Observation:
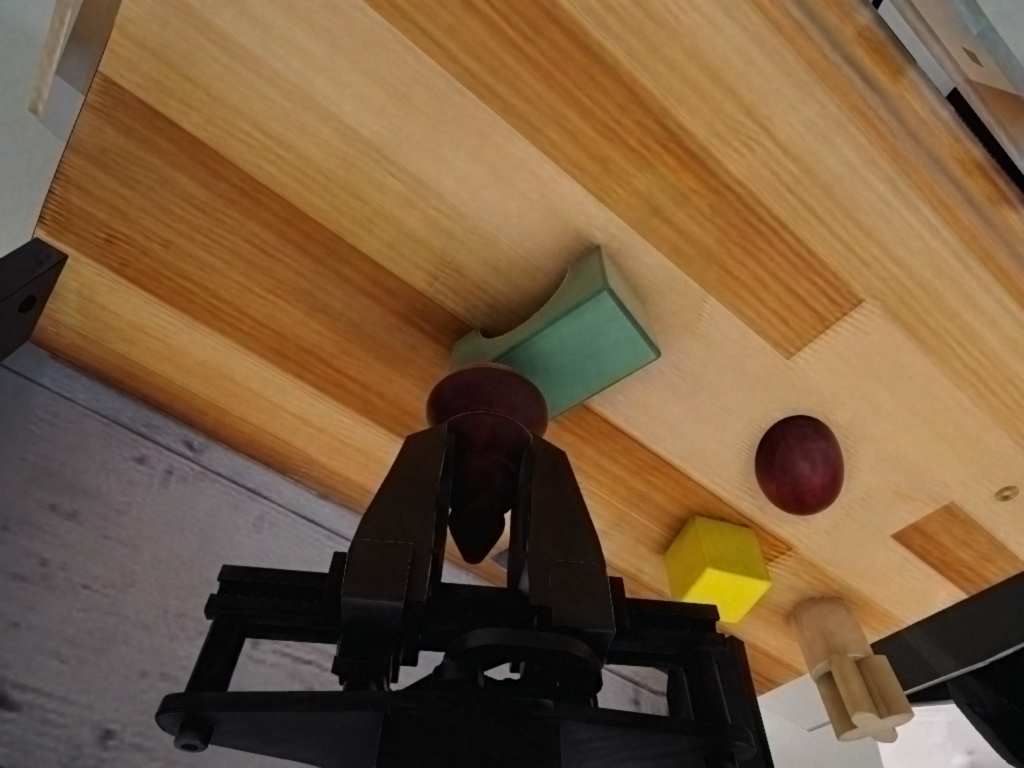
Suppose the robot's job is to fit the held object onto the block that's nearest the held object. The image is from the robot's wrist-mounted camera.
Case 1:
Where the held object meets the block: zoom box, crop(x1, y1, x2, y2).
crop(240, 120, 780, 660)
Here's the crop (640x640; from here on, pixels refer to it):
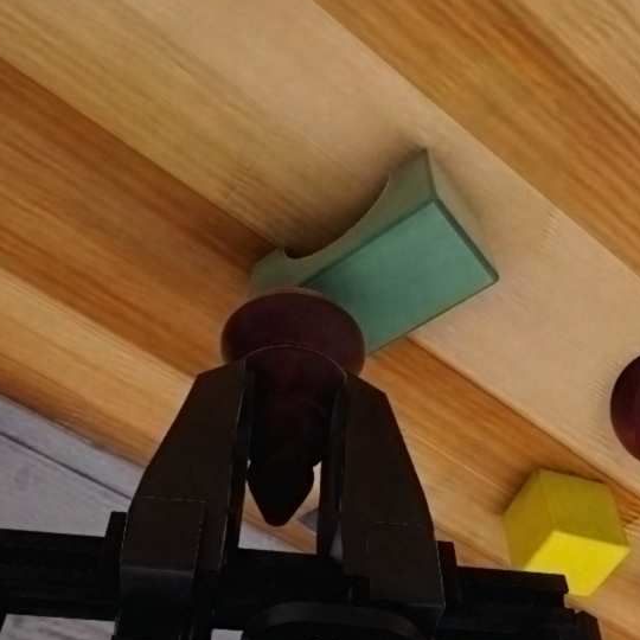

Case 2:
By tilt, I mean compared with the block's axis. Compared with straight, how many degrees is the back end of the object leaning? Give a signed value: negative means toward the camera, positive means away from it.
+7°

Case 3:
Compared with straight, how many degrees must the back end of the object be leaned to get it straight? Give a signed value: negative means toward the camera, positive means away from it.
-7°

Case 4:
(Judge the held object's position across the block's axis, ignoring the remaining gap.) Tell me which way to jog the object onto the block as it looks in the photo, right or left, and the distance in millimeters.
Right, 17.6 millimeters

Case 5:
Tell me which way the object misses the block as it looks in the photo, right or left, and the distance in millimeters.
Left, 17.6 millimeters

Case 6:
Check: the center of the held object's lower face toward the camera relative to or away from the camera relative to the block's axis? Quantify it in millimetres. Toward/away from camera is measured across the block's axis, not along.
away, 0.4 mm

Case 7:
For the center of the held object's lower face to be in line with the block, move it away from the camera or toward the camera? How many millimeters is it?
toward, 0.4 mm

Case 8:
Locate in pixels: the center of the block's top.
(367, 303)

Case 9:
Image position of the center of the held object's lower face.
(295, 331)

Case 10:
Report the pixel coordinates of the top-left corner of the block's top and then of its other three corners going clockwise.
(239, 323), (436, 194), (502, 281), (311, 392)

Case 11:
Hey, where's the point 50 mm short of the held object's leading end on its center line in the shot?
(276, 514)

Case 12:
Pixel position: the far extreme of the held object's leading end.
(295, 374)

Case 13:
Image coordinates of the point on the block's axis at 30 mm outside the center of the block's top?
(370, 380)

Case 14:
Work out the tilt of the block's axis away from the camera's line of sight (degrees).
35°

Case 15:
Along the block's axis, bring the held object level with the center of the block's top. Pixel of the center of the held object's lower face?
(298, 301)
